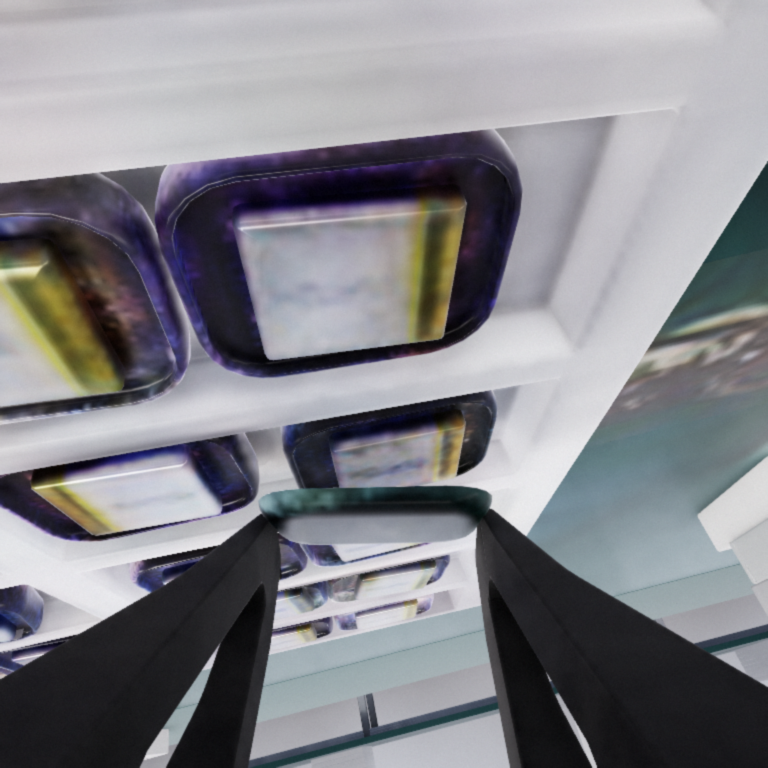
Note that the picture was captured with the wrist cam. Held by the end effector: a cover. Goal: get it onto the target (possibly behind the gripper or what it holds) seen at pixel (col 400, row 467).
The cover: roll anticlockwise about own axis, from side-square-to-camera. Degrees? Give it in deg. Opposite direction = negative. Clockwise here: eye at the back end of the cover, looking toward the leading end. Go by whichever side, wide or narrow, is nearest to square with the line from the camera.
1
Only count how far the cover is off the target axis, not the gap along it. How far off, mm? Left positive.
7.5 mm
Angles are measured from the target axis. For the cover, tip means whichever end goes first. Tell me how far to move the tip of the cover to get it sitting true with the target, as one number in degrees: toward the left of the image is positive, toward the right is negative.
12°
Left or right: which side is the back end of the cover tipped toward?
Left
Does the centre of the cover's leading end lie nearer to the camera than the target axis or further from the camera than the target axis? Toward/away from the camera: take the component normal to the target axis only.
nearer
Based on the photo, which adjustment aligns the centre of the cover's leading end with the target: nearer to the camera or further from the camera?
further
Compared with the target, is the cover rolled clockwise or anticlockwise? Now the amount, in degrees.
0°
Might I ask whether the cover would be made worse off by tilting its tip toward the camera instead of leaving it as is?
Yes
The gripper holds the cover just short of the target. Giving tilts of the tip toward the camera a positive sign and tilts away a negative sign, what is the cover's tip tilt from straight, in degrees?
+7°
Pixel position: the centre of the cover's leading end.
(376, 511)
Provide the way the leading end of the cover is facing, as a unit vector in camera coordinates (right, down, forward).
[-0.02, -0.89, 0.45]
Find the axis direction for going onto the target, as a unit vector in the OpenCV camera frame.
[-0.21, -0.80, 0.56]
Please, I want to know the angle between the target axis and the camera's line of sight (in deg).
65
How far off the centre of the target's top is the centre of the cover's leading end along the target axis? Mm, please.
9.4 mm
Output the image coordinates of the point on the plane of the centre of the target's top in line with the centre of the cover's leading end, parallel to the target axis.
(367, 472)
